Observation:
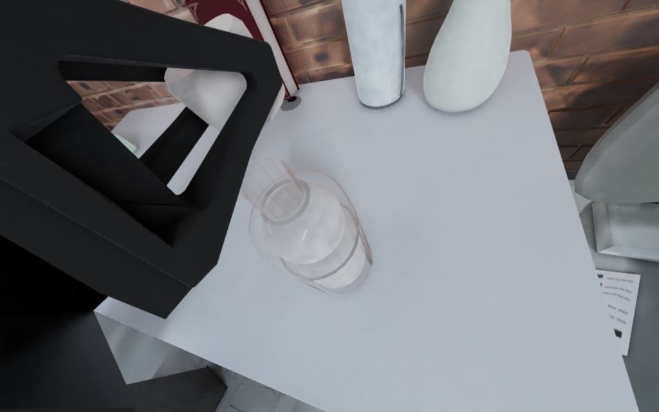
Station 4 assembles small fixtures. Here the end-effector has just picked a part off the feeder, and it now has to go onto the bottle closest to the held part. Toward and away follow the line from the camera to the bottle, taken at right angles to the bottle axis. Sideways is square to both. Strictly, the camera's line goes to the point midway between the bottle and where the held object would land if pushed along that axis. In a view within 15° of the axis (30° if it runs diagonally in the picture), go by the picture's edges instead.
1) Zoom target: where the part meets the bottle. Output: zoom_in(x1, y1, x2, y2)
zoom_in(170, 20, 370, 220)
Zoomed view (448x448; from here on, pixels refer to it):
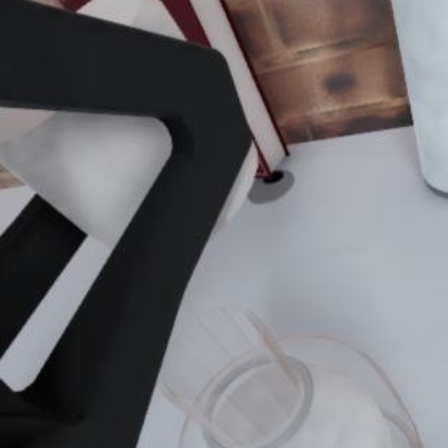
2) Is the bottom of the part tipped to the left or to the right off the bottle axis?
right
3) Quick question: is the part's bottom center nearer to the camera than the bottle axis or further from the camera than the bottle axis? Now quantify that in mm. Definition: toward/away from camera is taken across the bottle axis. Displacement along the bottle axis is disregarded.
further, 5 mm
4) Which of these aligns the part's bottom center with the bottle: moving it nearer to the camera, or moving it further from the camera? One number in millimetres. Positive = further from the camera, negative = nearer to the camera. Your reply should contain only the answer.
-5
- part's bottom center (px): [184, 199]
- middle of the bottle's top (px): [208, 352]
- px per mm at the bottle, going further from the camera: 2.6
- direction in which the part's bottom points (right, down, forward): [0.40, 0.37, 0.84]
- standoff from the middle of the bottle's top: 33 mm
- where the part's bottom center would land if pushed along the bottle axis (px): [254, 302]
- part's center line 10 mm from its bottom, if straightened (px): [155, 155]
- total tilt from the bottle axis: 9 degrees
